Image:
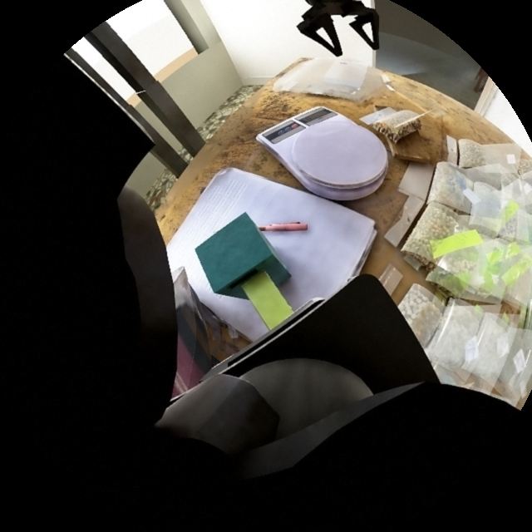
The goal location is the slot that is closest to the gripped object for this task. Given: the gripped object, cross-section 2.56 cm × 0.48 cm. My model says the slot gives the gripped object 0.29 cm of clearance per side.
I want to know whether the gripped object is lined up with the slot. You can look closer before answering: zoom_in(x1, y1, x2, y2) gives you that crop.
zoom_in(200, 240, 300, 340)
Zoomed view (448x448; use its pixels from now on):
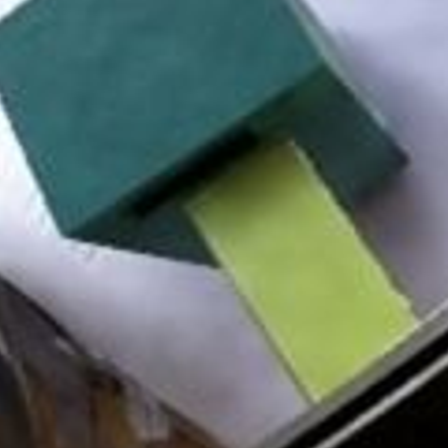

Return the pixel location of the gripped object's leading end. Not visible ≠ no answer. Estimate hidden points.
(236, 171)

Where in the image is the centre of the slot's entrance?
(190, 176)

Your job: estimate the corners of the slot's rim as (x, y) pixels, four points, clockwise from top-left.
(115, 214), (246, 127), (263, 138), (139, 220)

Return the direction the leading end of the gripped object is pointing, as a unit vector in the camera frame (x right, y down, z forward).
[-0.53, -0.74, 0.43]

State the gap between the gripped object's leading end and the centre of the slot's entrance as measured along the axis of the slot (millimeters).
2.2

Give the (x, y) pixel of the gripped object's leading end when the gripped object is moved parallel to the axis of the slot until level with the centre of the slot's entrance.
(231, 161)

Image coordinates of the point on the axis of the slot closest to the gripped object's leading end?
(195, 185)

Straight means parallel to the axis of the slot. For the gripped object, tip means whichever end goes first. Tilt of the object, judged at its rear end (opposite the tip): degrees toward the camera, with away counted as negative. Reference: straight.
6.1°

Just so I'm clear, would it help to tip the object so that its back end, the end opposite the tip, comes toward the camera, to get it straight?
No

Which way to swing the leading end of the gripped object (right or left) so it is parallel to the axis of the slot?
right

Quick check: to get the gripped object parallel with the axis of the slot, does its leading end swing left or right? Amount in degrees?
3.4° right

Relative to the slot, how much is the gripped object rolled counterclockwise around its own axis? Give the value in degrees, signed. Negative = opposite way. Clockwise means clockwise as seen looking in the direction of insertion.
-1.0
